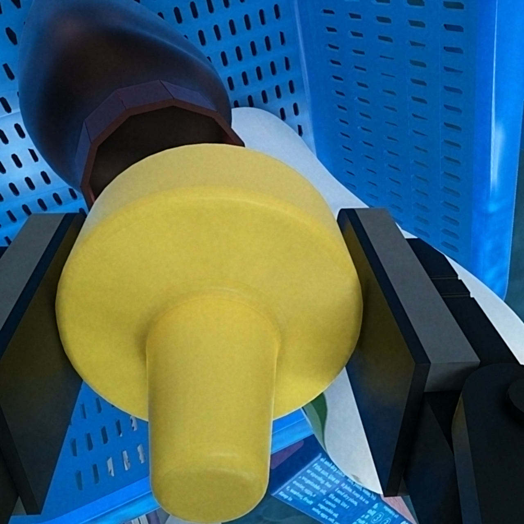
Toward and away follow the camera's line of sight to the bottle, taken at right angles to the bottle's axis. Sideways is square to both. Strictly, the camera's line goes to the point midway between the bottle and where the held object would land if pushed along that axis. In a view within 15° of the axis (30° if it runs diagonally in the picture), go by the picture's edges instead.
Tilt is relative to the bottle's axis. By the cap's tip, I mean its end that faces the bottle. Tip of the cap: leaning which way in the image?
Right

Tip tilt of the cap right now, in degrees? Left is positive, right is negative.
-15°

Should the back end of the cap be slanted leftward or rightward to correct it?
It should be slanted rightward.

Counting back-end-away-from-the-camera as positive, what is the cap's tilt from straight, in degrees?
-7 degrees

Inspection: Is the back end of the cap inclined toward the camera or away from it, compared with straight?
The back end is inclined 7° toward the camera.
